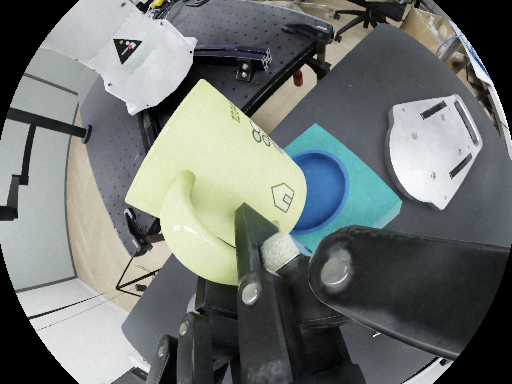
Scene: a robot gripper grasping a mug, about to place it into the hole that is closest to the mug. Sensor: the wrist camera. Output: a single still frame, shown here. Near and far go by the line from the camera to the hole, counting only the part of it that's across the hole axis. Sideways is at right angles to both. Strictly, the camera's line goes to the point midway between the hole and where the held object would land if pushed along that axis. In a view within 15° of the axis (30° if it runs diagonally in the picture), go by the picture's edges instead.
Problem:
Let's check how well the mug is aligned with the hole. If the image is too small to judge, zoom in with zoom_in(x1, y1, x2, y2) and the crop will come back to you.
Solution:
zoom_in(120, 40, 420, 340)
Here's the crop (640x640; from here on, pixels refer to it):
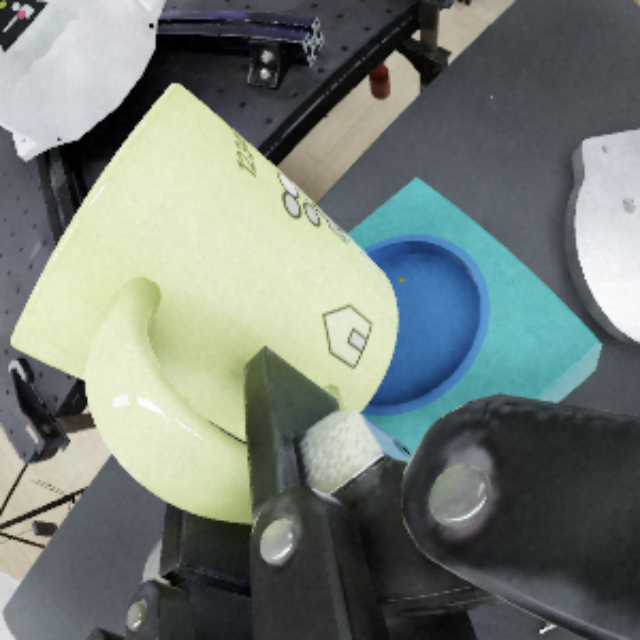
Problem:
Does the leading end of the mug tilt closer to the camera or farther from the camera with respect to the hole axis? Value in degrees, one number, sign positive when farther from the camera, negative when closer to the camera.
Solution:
-7
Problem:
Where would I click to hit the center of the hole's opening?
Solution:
[390, 316]
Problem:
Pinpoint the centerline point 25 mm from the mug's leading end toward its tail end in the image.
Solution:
[259, 319]
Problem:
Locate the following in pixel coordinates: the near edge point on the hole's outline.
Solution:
[457, 368]
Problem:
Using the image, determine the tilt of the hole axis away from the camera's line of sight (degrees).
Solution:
36
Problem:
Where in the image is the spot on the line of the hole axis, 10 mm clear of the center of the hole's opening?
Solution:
[381, 306]
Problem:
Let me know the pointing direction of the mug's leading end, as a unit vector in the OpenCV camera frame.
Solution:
[0.68, 0.45, 0.58]
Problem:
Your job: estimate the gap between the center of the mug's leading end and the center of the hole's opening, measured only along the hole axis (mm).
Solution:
37
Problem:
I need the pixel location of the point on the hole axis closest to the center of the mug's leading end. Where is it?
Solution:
[353, 275]
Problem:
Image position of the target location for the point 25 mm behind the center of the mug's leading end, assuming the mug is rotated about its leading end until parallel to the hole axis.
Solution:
[264, 320]
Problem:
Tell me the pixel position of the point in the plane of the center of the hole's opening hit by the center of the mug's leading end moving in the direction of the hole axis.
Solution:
[350, 378]
